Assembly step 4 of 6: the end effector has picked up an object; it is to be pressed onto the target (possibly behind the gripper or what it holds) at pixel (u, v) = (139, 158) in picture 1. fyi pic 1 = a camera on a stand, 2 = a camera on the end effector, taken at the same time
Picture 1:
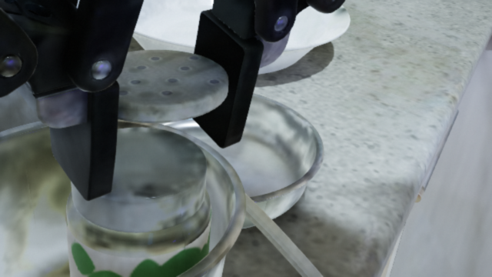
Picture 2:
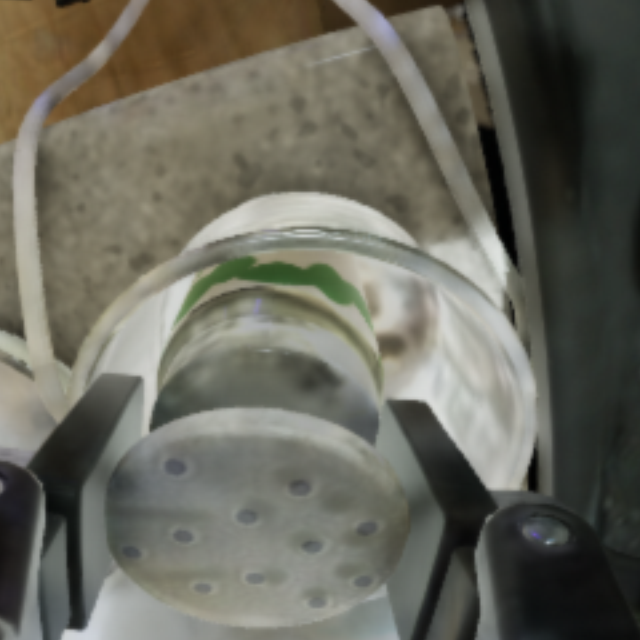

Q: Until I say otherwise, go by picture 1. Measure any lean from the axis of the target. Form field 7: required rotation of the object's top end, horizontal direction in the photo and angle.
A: Right, 2.5°
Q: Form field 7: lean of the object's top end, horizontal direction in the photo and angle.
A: Left, 2.5°
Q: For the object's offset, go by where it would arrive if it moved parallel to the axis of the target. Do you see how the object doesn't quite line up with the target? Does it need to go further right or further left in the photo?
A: It needs to go further left.
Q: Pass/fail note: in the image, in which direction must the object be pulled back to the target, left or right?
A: Left
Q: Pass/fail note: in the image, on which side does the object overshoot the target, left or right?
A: Right
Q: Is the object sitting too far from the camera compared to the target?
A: No
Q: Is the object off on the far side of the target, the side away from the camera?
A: No
